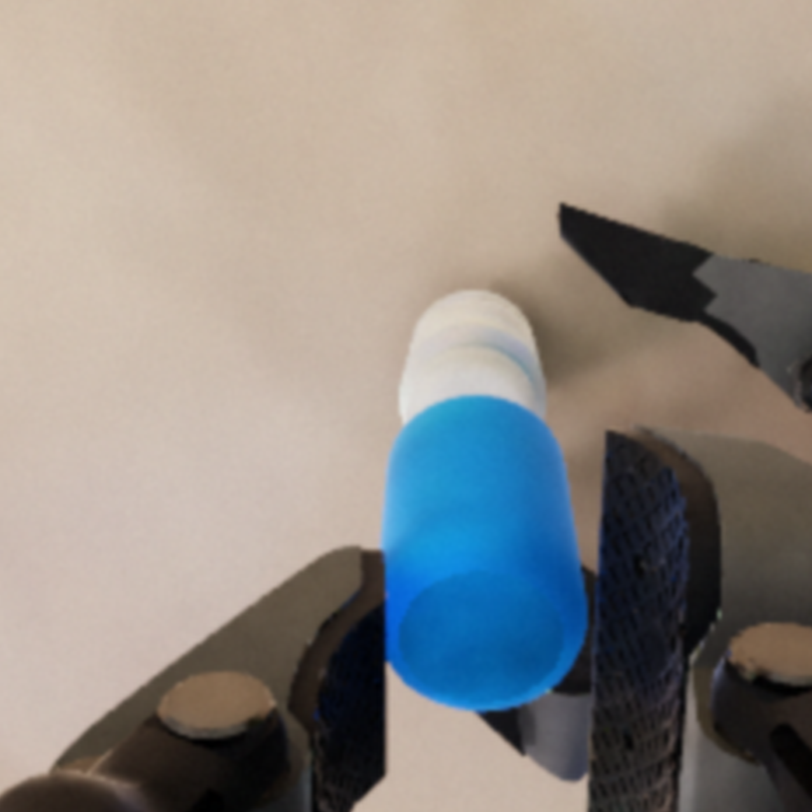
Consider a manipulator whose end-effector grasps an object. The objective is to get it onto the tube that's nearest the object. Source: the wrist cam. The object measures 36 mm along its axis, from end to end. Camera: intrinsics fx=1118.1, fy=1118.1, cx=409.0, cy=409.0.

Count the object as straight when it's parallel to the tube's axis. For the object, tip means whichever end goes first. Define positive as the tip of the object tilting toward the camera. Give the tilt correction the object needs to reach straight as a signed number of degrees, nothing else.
-12
